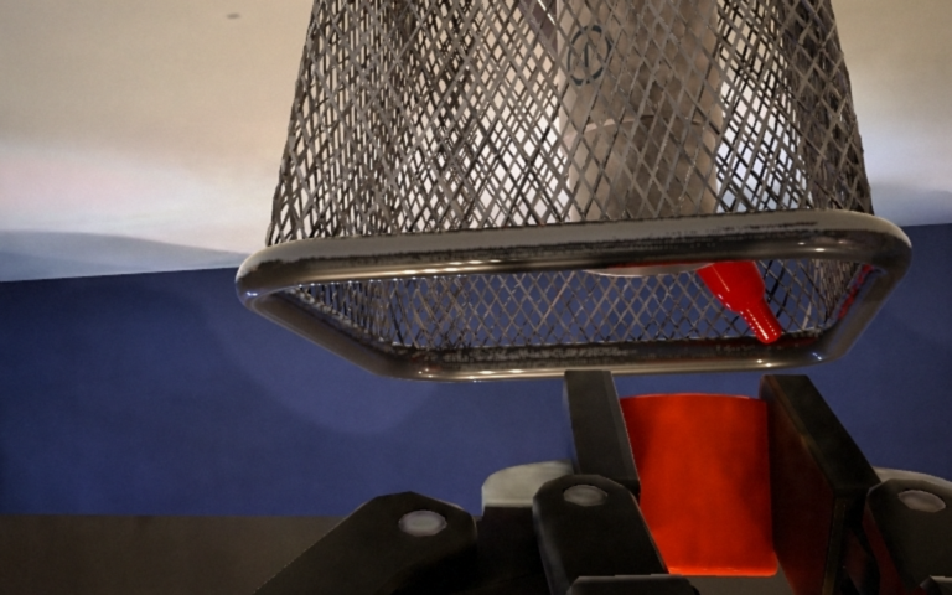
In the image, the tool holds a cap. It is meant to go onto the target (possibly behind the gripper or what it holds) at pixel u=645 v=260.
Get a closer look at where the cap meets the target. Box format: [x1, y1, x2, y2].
[420, 135, 880, 595]
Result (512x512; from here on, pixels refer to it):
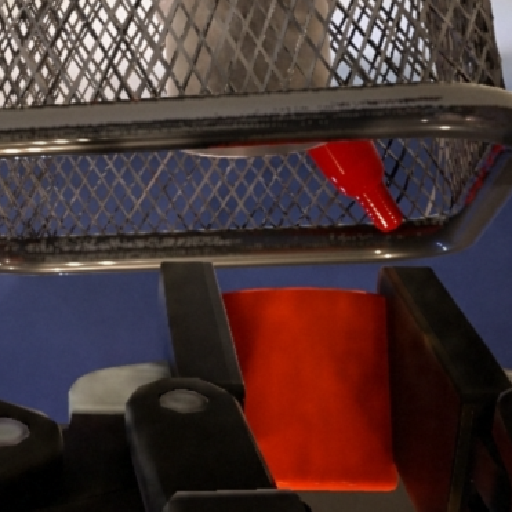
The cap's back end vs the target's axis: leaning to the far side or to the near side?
near side
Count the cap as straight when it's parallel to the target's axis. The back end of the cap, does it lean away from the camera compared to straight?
No
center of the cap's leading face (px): [289, 302]
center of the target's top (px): [250, 139]
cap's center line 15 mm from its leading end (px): [293, 412]
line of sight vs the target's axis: 76.0°
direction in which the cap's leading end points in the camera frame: [0.01, -0.97, 0.24]
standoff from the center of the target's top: 23.5 mm
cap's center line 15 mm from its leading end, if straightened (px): [294, 412]
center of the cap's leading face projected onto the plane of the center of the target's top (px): [282, 139]
